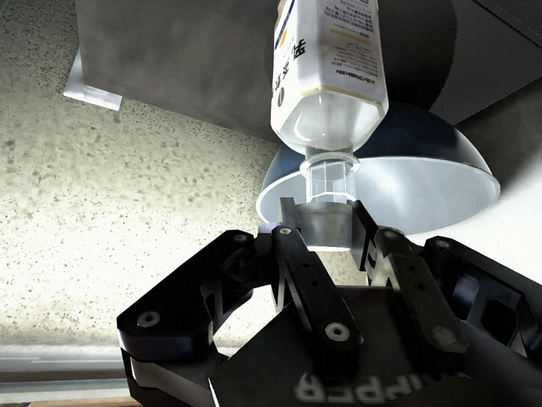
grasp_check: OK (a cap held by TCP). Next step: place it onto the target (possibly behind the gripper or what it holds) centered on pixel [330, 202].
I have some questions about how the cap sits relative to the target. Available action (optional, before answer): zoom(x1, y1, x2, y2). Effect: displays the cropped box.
zoom(280, 170, 390, 280)
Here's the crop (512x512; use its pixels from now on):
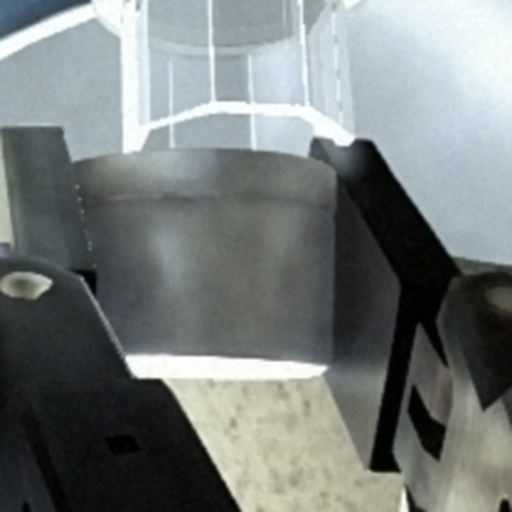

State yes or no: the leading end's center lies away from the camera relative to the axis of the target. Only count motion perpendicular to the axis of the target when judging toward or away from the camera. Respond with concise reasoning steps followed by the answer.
Leading end at [192, 175], target at [235, 150]
Gap along the axis ≈ 4.0 mm
Pushed straight on, it lands at [191, 142]
Its miss has a component of 9.4 px toward the camera
Scale that way ≈ 3.27 px/mm
Offset = 9.4 / 3.27 = 2.9 mm
So: No

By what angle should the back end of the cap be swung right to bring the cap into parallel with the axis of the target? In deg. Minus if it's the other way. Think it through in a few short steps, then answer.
Leading end at [192, 175]
20 mm back along its center line: [193, 354]
If it were straight, that would be at [197, 349]
The difference has a component of 5.0 px left
At about 9.28 px/mm, that's 5.0 / 9.28 = 0.5 mm
Its back end leans asin(0.5 / 20) = 1° that way, so its leading end points right
So: +1

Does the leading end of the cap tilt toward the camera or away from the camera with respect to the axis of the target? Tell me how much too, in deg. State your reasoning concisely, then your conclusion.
If it were straight, the cap would be seen about 69° from end-on
It's seen about 79° from end-on
Its back end leans 79 - 69 = 10° away from the camera, so its leading end points toward the camera
So: Toward, 10°

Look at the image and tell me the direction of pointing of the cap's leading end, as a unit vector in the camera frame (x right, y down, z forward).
[0.03, -0.98, 0.20]

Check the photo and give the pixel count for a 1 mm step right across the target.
8.8

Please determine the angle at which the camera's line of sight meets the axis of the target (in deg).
68°

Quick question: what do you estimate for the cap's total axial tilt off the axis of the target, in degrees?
10°
